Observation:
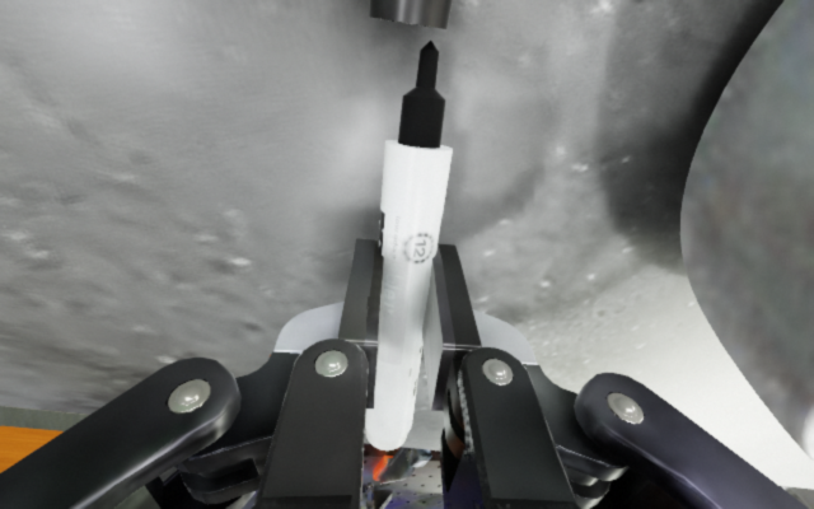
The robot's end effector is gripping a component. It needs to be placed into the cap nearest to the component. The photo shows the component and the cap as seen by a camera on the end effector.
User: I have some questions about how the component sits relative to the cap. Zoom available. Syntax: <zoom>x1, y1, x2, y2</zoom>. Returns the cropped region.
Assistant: <zoom>340, 0, 550, 210</zoom>
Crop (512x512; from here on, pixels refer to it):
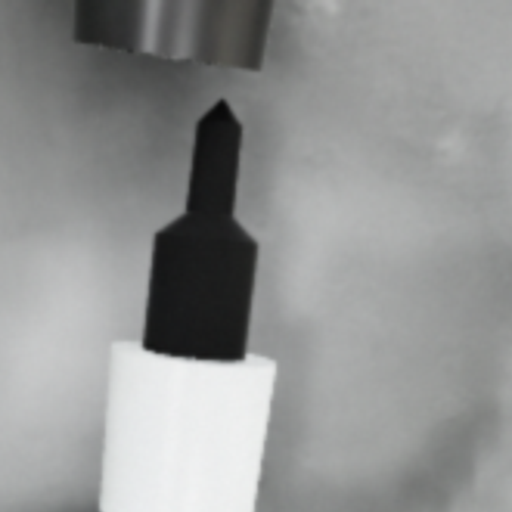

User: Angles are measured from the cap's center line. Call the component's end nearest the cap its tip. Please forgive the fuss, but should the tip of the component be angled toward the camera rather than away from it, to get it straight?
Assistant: Yes

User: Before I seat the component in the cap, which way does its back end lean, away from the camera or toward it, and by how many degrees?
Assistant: Toward the camera, by 10 degrees.

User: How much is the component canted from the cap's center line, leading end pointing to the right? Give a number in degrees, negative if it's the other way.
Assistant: -2

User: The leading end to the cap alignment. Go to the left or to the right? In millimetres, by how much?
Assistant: left, 5.1 mm

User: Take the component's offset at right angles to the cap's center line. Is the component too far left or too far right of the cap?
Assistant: right
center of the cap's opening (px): [167, 57]
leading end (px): [223, 97]
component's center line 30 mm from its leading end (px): [183, 447]
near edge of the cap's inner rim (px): [165, 56]
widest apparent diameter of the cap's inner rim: 127 px
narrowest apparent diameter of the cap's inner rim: 1 px
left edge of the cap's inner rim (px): [104, 47]
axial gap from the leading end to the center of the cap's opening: 2.2 mm
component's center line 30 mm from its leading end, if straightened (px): [174, 431]
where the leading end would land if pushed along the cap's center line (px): [227, 66]
